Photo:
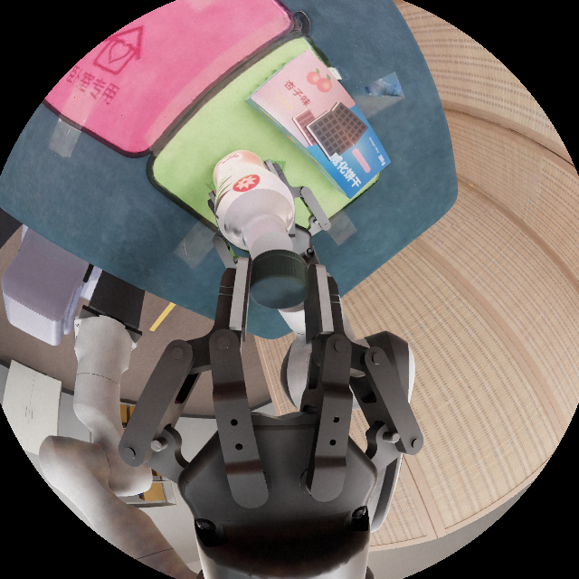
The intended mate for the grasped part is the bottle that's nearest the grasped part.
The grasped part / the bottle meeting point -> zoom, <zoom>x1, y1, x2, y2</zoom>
<zoom>210, 210, 330, 330</zoom>
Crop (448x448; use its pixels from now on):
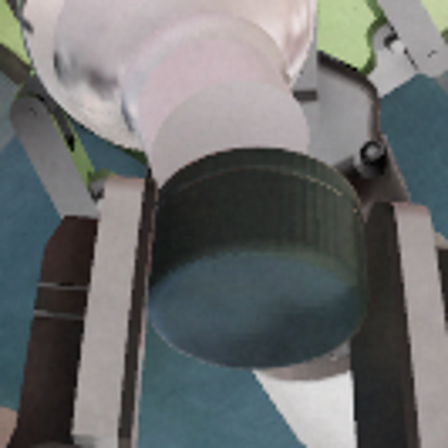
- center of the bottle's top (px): (231, 152)
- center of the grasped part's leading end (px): (256, 220)
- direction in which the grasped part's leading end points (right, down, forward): [-0.04, -0.82, 0.57]
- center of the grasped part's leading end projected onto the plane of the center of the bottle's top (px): (229, 154)
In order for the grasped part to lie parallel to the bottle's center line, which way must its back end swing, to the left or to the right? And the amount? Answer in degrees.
17 degrees right
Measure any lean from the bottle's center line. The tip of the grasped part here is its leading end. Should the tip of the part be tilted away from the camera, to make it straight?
Yes
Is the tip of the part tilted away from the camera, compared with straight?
No
